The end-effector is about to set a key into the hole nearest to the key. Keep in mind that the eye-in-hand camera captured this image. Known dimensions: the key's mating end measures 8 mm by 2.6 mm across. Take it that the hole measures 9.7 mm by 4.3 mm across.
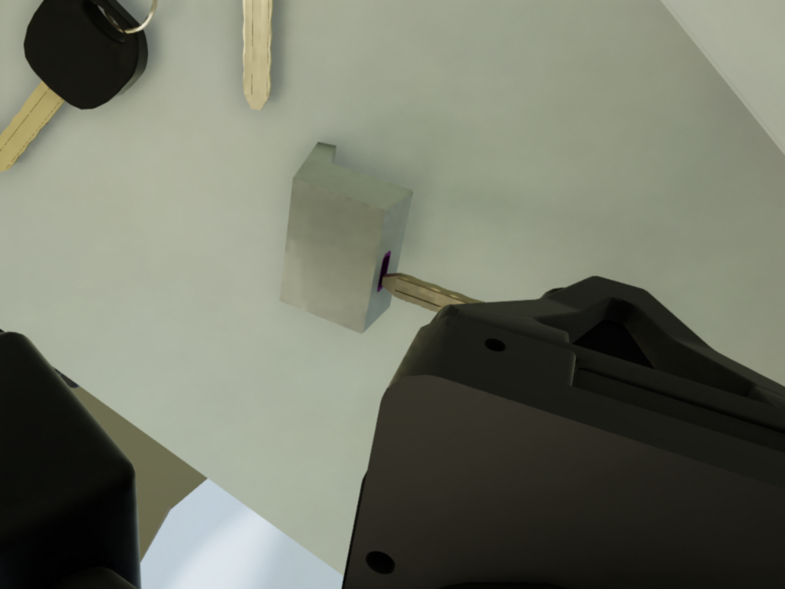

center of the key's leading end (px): (383, 279)
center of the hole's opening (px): (383, 271)
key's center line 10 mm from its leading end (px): (417, 292)
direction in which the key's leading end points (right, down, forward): [-0.92, -0.34, 0.21]
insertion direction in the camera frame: [-0.90, -0.34, 0.28]
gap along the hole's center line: 1.2 mm
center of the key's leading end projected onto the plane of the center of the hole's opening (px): (379, 278)
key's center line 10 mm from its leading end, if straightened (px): (416, 292)
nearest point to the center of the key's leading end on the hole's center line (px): (387, 273)
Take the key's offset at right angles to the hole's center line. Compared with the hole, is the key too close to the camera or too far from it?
Too close
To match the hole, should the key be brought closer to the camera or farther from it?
Farther
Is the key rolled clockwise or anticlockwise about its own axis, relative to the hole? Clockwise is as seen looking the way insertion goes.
anticlockwise
